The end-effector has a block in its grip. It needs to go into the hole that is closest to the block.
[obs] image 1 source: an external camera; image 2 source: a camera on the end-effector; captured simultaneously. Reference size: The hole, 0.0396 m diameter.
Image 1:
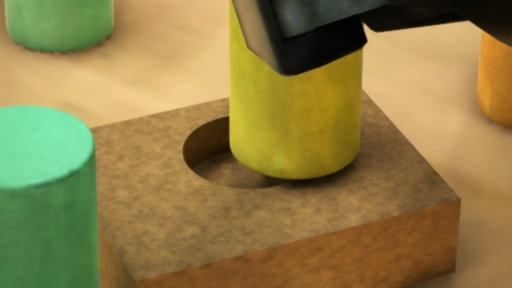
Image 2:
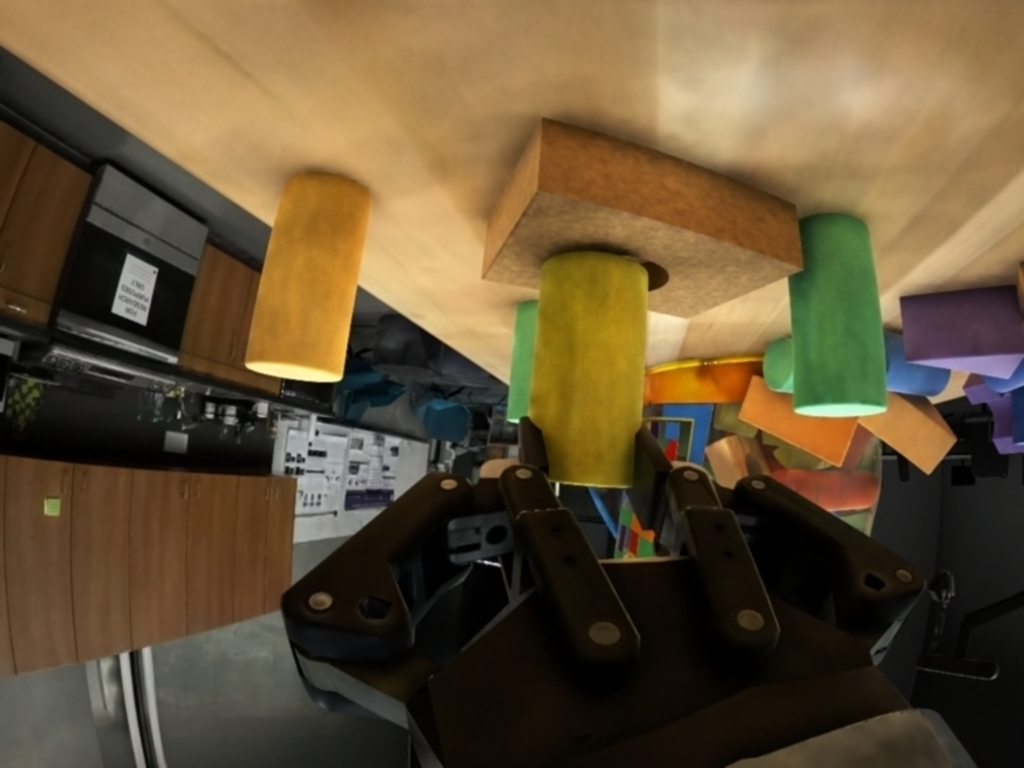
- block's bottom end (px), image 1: [294, 145]
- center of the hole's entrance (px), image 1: [249, 150]
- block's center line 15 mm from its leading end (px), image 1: [295, 102]
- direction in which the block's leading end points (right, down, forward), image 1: [-0.01, 0.85, 0.53]
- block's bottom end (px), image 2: [595, 271]
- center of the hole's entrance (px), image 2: [617, 276]
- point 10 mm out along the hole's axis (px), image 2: [616, 301]
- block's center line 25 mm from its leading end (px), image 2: [590, 339]
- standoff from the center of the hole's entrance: 0.24 cm
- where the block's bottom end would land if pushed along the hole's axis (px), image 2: [595, 265]
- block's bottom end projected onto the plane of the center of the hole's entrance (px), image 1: [294, 152]
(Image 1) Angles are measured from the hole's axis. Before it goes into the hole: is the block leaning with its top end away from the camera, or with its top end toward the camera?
away
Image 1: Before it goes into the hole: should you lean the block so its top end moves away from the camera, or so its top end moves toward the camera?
toward
